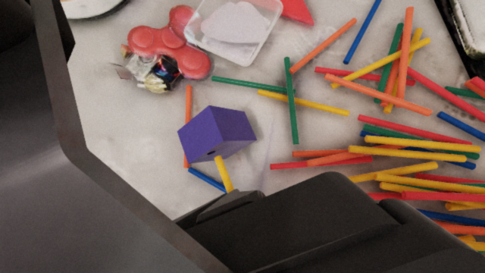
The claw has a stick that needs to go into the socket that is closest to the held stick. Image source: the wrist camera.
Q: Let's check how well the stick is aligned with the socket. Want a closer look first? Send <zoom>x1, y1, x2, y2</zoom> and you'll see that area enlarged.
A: <zoom>160, 100, 260, 200</zoom>
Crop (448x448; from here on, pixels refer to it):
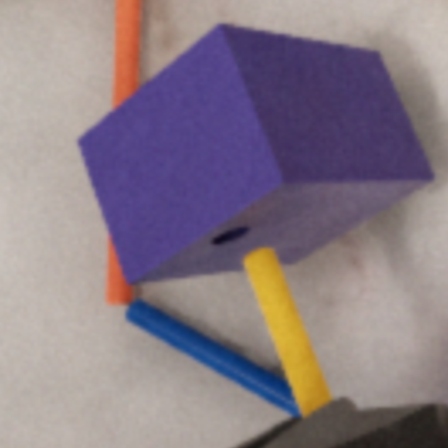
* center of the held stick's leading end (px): (257, 253)
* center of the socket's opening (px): (230, 235)
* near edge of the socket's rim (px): (228, 230)
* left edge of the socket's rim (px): (211, 243)
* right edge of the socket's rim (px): (250, 228)
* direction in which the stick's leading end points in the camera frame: [-0.38, -0.86, 0.33]
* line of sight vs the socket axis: 75 degrees
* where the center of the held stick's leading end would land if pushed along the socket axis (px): (246, 225)
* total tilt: 4 degrees
